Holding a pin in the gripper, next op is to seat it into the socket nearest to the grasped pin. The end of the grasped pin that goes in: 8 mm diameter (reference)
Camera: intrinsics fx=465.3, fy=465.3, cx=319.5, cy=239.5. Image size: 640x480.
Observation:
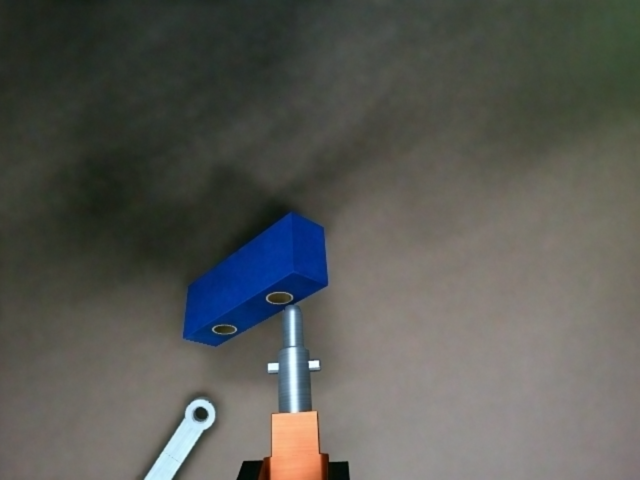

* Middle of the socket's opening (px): [279, 298]
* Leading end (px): [292, 306]
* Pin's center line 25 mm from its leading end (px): [294, 369]
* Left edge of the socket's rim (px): [267, 298]
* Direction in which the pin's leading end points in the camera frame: [-0.06, -0.87, 0.49]
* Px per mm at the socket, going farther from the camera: 1.1
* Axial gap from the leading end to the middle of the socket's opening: 3 mm
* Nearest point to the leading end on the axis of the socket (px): [279, 305]
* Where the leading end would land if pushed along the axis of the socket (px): [292, 299]

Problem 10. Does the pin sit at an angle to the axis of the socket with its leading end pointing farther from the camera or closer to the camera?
Closer

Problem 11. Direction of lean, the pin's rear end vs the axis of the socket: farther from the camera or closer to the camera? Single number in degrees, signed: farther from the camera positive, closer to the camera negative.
4

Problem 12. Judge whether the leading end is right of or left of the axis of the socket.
Right

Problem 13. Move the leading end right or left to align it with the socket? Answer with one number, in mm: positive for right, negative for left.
-5

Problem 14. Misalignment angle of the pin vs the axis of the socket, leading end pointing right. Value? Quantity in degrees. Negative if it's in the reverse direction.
0
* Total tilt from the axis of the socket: 4°
